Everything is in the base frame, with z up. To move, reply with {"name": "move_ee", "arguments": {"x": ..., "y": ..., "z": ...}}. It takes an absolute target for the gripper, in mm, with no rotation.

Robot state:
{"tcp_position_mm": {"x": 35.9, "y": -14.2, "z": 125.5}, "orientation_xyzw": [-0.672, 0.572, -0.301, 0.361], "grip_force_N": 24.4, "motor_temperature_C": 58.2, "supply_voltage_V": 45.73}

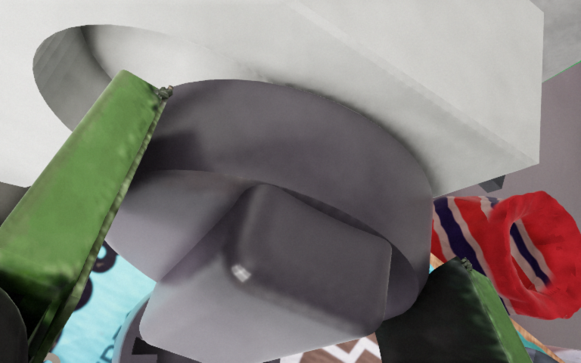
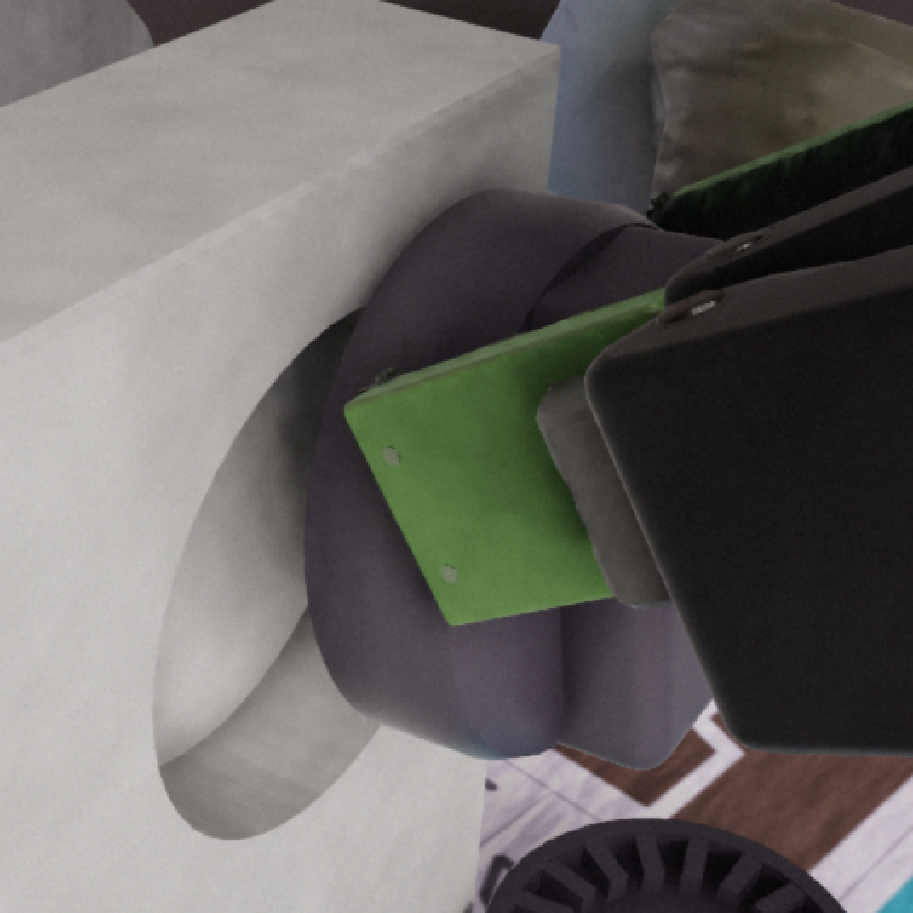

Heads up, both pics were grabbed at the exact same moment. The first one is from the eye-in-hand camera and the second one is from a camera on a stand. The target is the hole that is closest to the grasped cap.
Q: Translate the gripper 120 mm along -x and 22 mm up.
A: {"name": "move_ee", "arguments": {"x": -84.1, "y": -14.2, "z": 147.5}}
